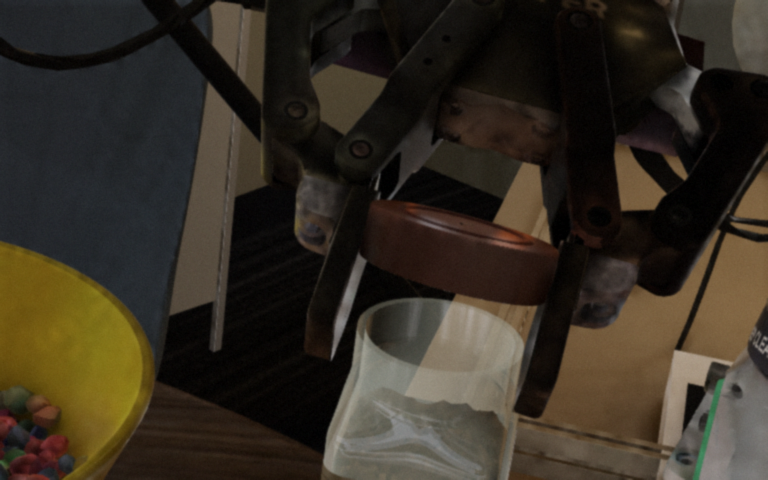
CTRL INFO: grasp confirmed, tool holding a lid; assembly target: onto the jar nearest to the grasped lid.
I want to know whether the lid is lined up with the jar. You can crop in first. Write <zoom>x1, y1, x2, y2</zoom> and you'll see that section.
<zoom>320, 150, 650, 480</zoom>
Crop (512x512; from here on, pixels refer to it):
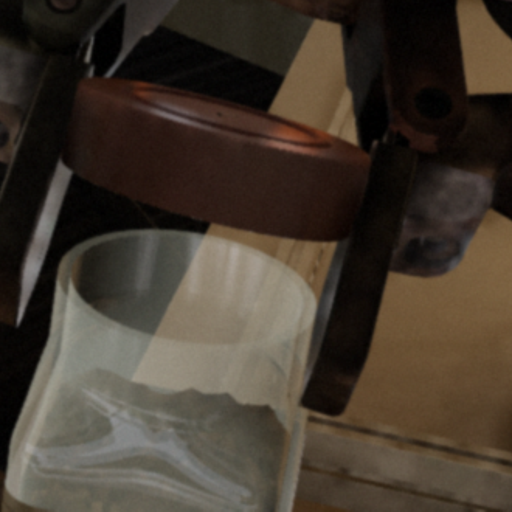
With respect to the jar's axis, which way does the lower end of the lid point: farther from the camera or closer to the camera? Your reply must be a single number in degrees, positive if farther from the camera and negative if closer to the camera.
-15
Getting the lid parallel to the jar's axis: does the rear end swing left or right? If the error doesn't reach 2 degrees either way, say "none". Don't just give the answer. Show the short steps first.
Lower end at (204, 196)
10 mm back along its center line: (222, 131)
If it were straight, that would be at (214, 134)
The difference has a component of 7.2 px right
At about 6.8 px/mm, that's 7.2 / 6.8 = 1.1 mm
Its rear end leans asin(1.1 / 10) = 6° that way, so its lower end points left
Answer: Left
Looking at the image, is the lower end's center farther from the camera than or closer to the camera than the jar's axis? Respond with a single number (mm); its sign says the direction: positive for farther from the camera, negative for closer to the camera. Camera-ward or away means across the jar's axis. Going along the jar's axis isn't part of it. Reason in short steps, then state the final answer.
Lower end at (204, 196), jar at (187, 286)
Gap along the axis ≈ 11.3 mm
Pushed straight on, it lands at (193, 264)
Its miss has a component of 23.3 px farther from the camera
Scale that way ≈ 2.93 px/mm
Offset = 23.3 / 2.93 = 8.0 mm
Answer: 8.0
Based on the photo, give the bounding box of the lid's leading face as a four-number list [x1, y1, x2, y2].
[60, 153, 349, 242]
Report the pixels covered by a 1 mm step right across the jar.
6.8
